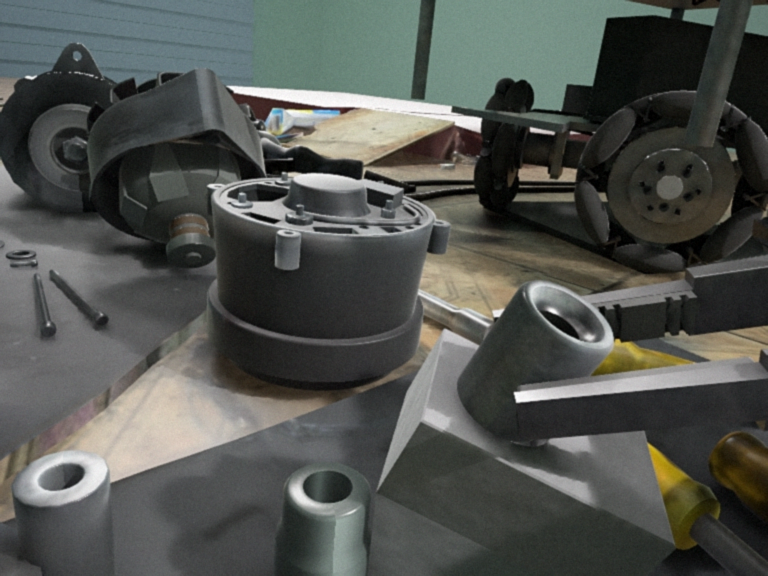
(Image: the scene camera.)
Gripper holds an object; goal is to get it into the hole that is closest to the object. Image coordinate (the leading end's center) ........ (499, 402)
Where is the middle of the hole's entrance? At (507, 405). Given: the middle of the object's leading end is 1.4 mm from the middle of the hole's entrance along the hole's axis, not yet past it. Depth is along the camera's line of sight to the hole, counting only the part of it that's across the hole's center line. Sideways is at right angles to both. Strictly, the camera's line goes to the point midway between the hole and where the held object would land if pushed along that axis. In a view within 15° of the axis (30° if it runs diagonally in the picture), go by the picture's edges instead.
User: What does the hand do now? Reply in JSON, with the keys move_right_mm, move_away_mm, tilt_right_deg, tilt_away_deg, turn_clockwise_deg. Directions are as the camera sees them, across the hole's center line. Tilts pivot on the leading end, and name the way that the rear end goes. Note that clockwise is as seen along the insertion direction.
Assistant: {"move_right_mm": 2.1, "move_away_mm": 3.2, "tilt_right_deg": -2, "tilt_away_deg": 3, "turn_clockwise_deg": 0}

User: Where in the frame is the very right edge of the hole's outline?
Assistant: (550, 437)

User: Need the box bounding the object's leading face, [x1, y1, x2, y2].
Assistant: [457, 366, 542, 442]

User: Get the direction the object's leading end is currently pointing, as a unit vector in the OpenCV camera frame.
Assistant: [-0.38, 0.75, 0.54]

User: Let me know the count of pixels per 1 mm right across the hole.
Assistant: 3.6

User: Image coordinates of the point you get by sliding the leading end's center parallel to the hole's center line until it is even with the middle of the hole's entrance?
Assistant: (497, 405)

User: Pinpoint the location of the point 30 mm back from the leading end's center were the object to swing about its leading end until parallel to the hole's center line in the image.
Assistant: (556, 322)
